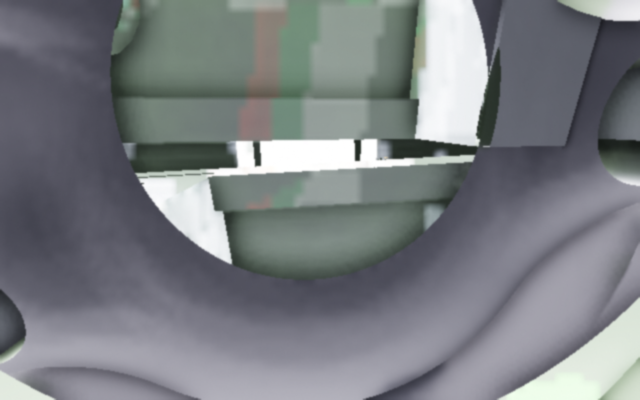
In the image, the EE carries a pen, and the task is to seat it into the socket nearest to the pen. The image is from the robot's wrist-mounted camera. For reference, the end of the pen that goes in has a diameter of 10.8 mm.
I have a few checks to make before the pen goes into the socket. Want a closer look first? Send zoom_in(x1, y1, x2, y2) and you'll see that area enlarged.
zoom_in(260, 100, 360, 200)
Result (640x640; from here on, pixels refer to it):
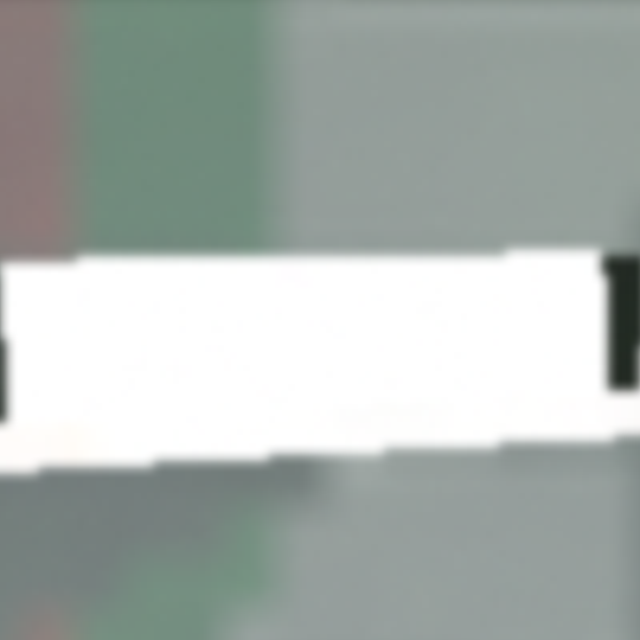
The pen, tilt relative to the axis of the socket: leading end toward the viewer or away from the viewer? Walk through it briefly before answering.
If it were straight, the pen would be seen about 59° from end-on
It's seen about 51° from end-on
Its back end leans 59 - 51 = 8° toward the viewer, so its leading end points away from the viewer
So: away
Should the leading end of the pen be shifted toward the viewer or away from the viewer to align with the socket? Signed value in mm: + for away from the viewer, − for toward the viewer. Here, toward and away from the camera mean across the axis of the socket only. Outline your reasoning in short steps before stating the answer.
Leading end at [290, 262], socket at [392, 242]
Gap along the axis ≈ 4.1 mm
Pushed straight in, it lands at [288, 222]
Its miss has a component of 25.7 px toward the viewer
Scale that way ≈ 5.98 px/mm
Offset = 25.7 / 5.98 = 4.3 mm
So: 4.3
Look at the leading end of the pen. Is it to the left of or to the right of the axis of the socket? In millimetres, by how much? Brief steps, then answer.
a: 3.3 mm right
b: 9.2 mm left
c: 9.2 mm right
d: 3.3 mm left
Leading end at [290, 262], socket at [392, 242]
Gap along the axis ≈ 4.1 mm
Pushed straight in, it lands at [288, 222]
Its miss has a component of 102.0 px to the left
Scale that way ≈ 11.04 px/mm
Offset = 102.0 / 11.04 = 9.2 mm
So: b
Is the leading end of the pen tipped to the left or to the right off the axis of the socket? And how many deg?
left, 1°
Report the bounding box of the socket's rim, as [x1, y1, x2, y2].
[328, 207, 454, 275]
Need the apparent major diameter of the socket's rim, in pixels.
126 px
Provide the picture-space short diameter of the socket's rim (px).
67 px
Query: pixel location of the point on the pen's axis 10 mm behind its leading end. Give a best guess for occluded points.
[295, 356]
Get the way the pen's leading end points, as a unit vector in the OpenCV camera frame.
[-0.07, -0.90, 0.42]
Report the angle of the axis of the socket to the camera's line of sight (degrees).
59°
